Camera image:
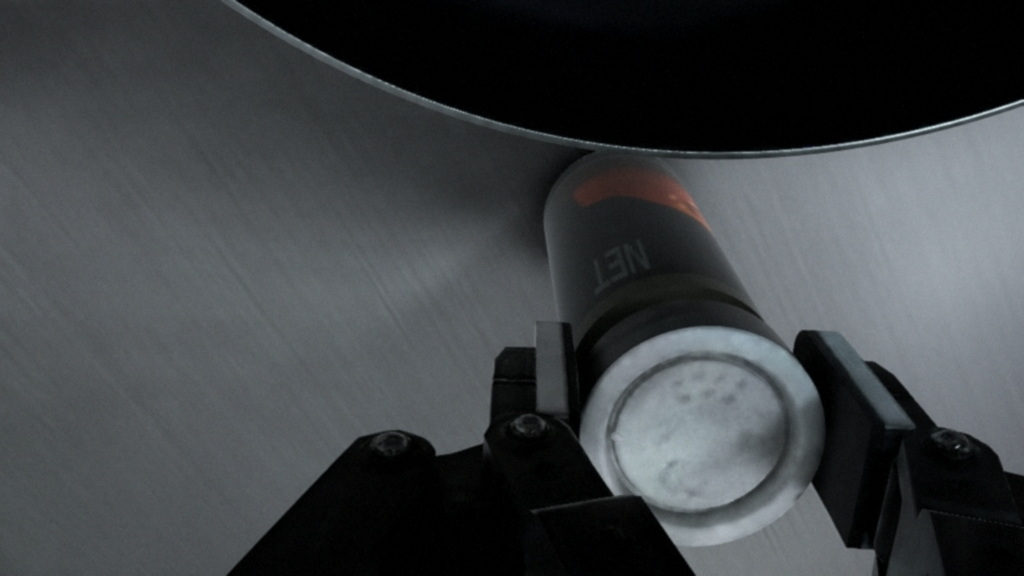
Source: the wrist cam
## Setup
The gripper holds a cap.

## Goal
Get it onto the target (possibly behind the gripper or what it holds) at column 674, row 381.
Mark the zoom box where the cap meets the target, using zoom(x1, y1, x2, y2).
zoom(510, 206, 880, 576)
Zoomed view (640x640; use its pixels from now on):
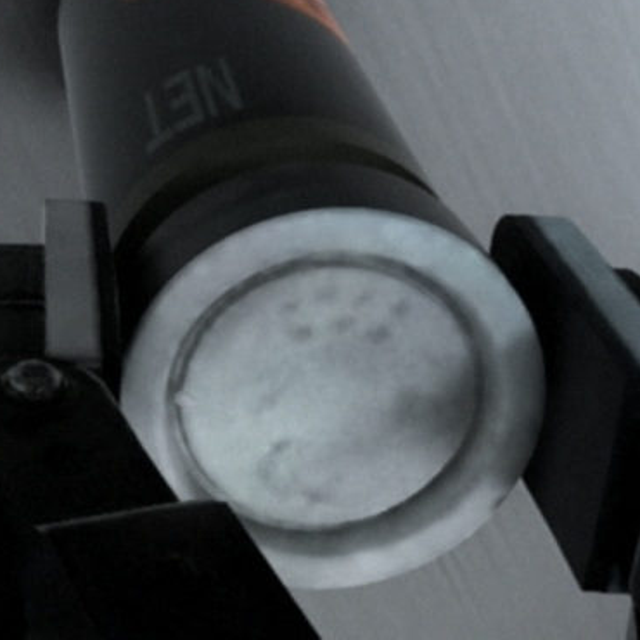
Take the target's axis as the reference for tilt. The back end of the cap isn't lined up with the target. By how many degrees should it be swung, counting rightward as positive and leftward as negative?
-1.6°
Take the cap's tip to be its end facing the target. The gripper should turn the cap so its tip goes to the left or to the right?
So the tip goes to the right.
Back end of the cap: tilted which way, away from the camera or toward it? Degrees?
Toward the camera, 5.1°
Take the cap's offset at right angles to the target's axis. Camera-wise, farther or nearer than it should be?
Nearer
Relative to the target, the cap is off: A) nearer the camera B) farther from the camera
A
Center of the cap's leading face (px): (304, 346)
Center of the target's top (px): (284, 303)
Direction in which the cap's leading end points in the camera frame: [-0.01, -0.34, 0.94]
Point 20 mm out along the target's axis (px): (319, 410)
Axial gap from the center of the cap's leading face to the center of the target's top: 12.9 mm
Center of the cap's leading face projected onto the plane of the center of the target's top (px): (282, 281)
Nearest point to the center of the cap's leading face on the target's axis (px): (306, 369)
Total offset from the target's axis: 2.8 mm
